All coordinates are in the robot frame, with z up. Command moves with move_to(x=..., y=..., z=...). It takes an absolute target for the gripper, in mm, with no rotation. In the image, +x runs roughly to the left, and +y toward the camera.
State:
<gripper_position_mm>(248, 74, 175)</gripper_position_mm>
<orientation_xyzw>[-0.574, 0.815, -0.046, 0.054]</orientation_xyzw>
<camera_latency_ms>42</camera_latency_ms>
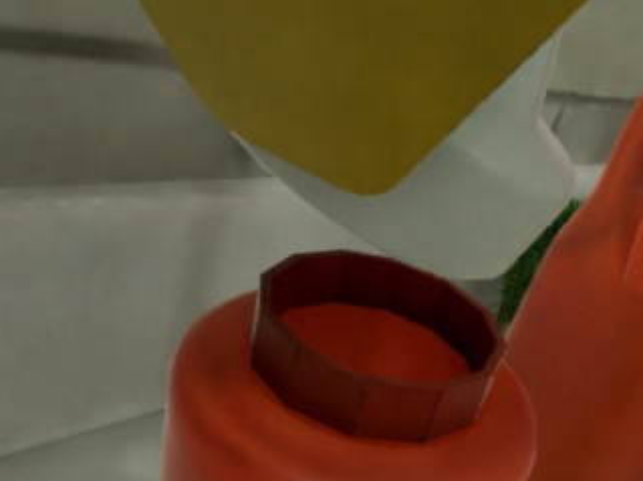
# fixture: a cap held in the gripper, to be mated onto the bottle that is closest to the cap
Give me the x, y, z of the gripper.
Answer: (248, 74, 175)
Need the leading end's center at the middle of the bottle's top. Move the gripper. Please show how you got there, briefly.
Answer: Now at (248, 74, 175)
Move by (-8, -5, -22)
x: 248 - 8 = 240
y: 74 - 5 = 69
z: 175 - 22 = 153
=> move_to(x=240, y=69, z=153)
